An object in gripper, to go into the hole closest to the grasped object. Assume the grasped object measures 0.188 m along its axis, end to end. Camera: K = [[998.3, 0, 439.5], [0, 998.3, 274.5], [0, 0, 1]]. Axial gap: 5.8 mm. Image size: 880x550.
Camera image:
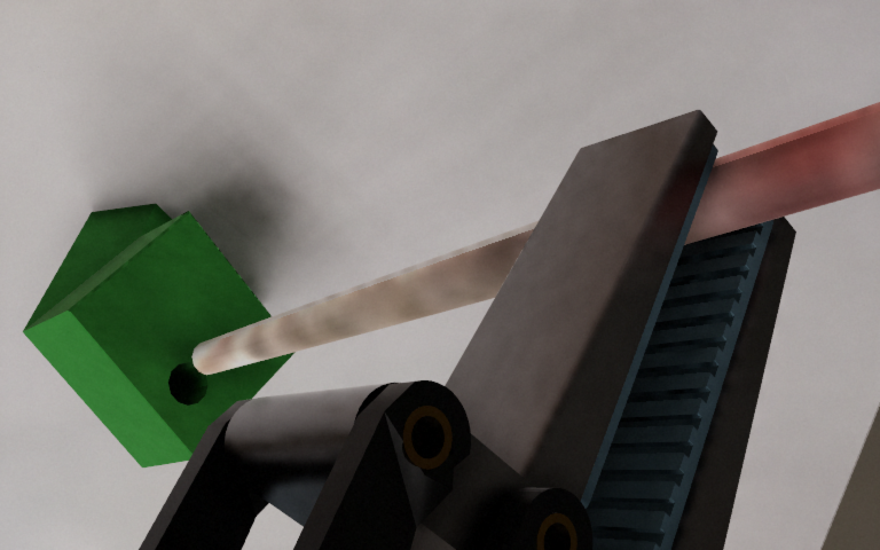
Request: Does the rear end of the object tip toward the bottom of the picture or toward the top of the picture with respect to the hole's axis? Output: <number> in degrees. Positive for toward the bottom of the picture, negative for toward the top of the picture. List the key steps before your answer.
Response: Leading end at (207, 358)
50 mm back along its center line: (321, 322)
If it were straight, that would be at (318, 324)
The difference has a component of 0.9 px toward the top of the picture
At about 4.52 px/mm, that's 0.9 / 4.52 = 0.2 mm
Its rear end leans asin(0.2 / 50) = 0° that way
=> 0
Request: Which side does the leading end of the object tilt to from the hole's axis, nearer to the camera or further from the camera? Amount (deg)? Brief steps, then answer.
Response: If it were straight, the object would be seen about 30° from end-on
It's seen about 31° from end-on
Its rear end leans 31 - 30 = 1° further from the camera, so its leading end points nearer to the camera
=> nearer, 1°
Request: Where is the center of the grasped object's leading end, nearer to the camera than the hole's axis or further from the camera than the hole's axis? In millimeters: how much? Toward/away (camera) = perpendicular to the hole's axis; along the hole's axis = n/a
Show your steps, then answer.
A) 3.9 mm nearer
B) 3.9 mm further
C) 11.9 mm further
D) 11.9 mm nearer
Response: Leading end at (207, 358), hole at (188, 383)
Gap along the axis ≈ 5.8 mm
Pushed straight in, it lands at (196, 361)
Its miss has a component of 13.6 px further from the camera
Scale that way ≈ 3.49 px/mm
Offset = 13.6 / 3.49 = 3.9 mm
=> B
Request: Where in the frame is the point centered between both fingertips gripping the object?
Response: (679, 206)
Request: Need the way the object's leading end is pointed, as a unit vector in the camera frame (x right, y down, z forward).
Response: [-0.67, 0.22, 0.71]
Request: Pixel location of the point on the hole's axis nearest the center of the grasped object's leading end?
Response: (199, 380)
